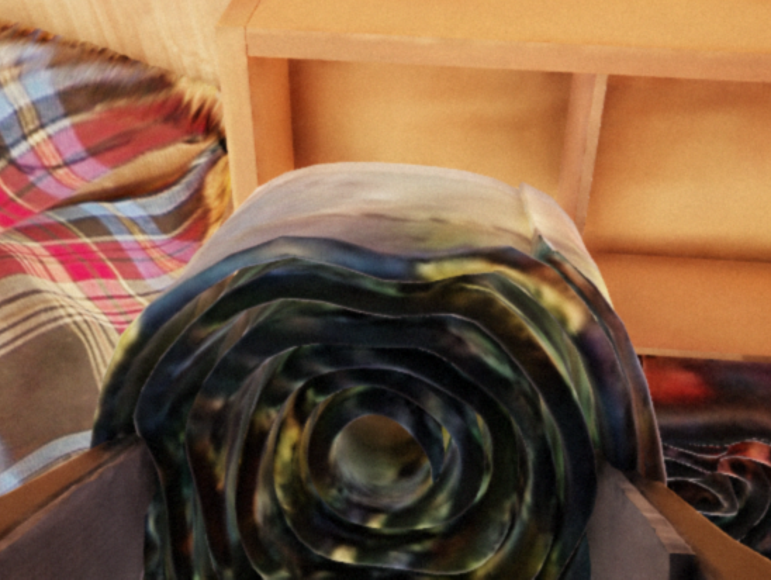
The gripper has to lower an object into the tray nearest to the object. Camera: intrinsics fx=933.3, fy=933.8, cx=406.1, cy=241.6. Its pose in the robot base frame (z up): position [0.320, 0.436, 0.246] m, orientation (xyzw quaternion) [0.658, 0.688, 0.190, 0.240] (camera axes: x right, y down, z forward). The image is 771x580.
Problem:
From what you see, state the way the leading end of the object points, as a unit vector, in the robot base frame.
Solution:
[0.33, -0.02, -0.94]

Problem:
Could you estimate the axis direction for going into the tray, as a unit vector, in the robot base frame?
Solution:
[0.00, 0.00, -1.00]

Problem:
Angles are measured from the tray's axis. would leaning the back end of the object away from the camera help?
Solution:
yes

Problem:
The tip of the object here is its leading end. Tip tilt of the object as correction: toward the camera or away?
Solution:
As correction, the tip should be tilted 19° toward the camera.

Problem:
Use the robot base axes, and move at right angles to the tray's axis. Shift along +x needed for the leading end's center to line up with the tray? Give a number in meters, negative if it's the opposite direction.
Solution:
0.000

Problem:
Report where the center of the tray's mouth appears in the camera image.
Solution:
(416, 211)

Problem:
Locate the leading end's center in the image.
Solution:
(400, 348)

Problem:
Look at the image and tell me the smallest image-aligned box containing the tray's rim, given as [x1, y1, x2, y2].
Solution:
[246, 53, 598, 342]

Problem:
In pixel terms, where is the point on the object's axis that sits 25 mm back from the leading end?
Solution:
(392, 401)

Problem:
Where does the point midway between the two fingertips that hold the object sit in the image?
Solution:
(380, 426)

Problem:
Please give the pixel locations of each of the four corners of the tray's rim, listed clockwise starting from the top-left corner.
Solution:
(246, 53), (598, 71), (557, 342), (269, 323)

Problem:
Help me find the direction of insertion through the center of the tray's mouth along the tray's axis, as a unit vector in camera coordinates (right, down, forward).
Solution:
[0.08, -0.58, 0.81]

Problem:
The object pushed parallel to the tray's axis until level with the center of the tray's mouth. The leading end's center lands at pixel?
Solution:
(417, 210)

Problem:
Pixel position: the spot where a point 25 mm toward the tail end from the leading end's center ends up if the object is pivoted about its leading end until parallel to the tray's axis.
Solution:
(388, 437)

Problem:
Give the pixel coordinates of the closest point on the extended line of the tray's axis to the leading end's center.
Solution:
(398, 349)

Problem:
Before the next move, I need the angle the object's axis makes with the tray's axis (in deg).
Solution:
19
